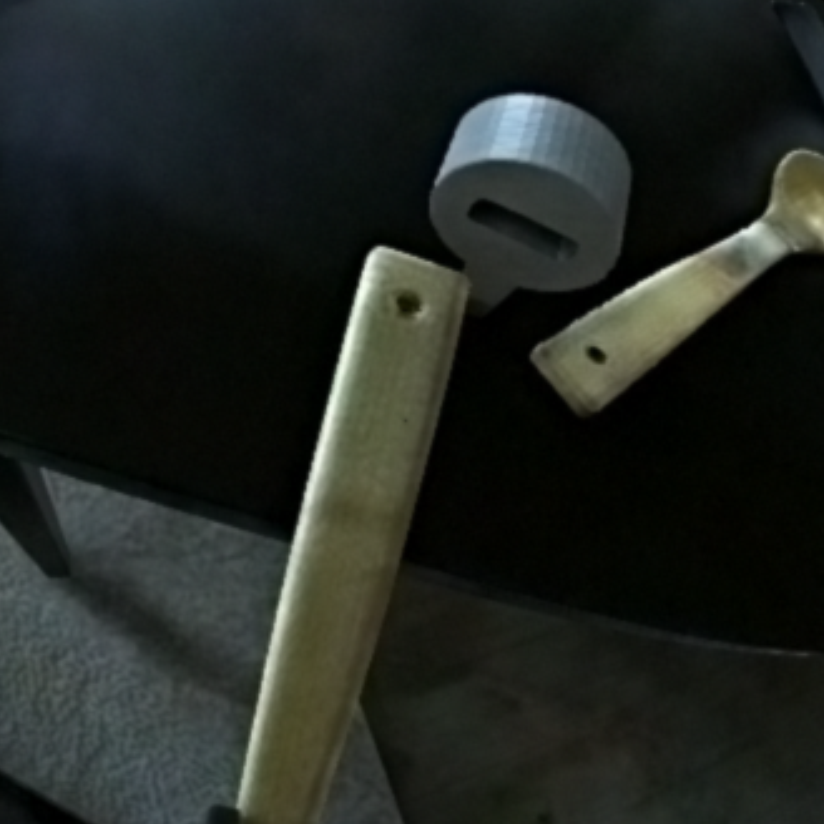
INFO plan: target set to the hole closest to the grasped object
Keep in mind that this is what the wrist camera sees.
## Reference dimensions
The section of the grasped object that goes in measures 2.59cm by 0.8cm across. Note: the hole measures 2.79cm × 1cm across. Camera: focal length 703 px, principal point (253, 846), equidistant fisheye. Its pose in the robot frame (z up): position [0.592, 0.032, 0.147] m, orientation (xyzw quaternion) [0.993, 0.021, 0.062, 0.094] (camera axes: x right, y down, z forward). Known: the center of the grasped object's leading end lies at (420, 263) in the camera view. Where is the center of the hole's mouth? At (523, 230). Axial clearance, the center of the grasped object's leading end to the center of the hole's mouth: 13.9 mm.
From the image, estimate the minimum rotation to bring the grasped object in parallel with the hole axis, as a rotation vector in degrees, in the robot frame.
[-5, 1, -4]

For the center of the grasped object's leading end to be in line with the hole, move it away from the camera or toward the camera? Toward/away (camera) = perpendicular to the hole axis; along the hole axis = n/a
Toward

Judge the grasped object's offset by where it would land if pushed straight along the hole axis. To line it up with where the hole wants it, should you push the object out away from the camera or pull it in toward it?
Pull in

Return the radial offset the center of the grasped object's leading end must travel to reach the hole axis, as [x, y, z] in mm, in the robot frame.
[18.0, -5.0, 15.4]

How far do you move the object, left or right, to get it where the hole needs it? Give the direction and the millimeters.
21.3 mm right

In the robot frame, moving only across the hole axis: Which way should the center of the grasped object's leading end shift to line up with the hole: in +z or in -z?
+z

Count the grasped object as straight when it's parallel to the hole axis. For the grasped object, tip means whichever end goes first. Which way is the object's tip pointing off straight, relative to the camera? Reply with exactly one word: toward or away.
toward

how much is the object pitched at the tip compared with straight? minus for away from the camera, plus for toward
+6°

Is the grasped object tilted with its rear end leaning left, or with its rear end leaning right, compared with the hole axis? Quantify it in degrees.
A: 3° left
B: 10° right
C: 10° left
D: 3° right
D

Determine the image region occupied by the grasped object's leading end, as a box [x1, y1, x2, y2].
[371, 244, 468, 282]

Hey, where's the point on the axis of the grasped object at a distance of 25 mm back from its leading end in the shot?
(399, 339)

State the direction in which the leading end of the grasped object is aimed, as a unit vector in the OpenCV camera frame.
[0.25, -0.94, -0.24]

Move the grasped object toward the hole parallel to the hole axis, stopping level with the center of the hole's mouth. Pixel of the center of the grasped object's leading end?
(432, 229)

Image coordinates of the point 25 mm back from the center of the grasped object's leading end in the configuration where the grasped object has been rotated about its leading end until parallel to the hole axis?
(394, 332)
